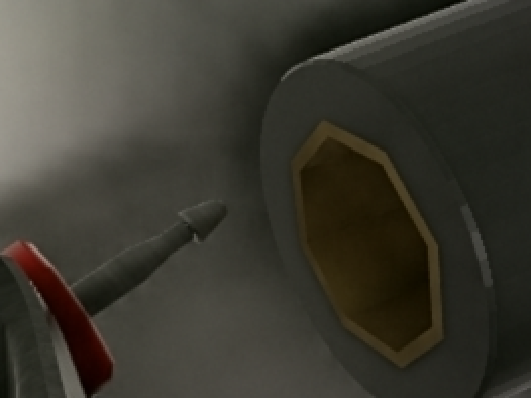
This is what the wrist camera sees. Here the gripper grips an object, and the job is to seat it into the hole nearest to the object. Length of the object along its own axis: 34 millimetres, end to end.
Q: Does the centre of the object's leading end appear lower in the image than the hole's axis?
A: no
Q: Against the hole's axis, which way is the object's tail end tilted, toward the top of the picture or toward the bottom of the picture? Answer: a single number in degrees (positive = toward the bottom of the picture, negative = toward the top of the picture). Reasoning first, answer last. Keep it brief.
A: Leading end at (223, 205)
20 mm back along its center line: (68, 310)
If it were straight, that would be at (55, 271)
The difference has a component of 41.0 px toward the bottom of the picture
At about 9.58 px/mm, that's 41.0 / 9.58 = 4.3 mm
Its tail end leans asin(4.3 / 20) = 12° that way, so its leading end points toward the top of the picture
Final answer: +12
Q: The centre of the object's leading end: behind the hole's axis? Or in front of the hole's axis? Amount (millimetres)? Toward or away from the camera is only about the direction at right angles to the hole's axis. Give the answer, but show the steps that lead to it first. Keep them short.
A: Leading end at (223, 205), hole at (362, 245)
Gap along the axis ≈ 6.0 mm
Pushed straight in, it lands at (272, 186)
Its miss has a component of 61.8 px away from the viewer
Scale that way ≈ 4.48 px/mm
Offset = 61.8 / 4.48 = 13.8 mm
Final answer: 13.8 mm behind
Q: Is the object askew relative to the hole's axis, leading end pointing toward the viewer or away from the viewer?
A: toward
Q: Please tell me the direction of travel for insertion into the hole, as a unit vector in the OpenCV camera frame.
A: [0.91, -0.35, 0.23]
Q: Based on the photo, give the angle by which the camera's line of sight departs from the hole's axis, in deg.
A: 62
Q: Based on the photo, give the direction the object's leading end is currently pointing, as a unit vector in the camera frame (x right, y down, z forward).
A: [0.83, -0.56, 0.07]
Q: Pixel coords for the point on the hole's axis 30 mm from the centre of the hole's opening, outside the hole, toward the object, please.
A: (90, 356)
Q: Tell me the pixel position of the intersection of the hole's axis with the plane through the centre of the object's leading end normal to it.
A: (310, 266)
